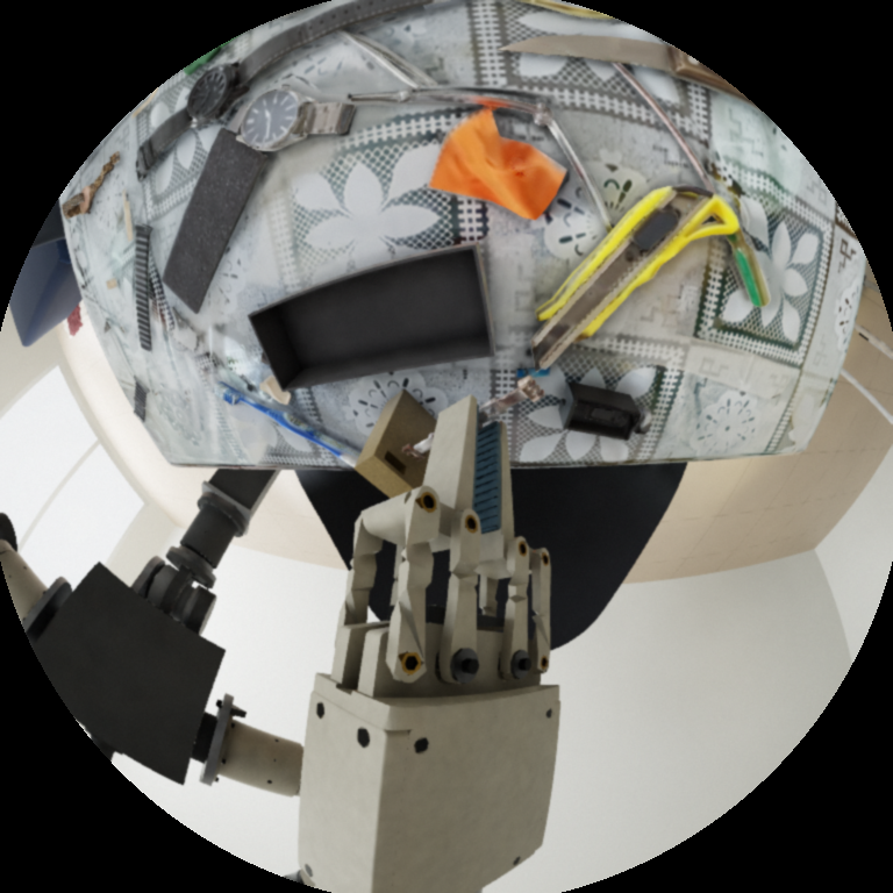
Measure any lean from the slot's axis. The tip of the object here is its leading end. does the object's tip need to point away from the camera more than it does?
no

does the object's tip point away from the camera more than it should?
yes

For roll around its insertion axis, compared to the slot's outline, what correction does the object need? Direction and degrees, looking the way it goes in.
Clockwise 13°

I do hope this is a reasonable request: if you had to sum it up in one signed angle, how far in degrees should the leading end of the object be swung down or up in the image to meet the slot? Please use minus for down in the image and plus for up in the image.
-2°
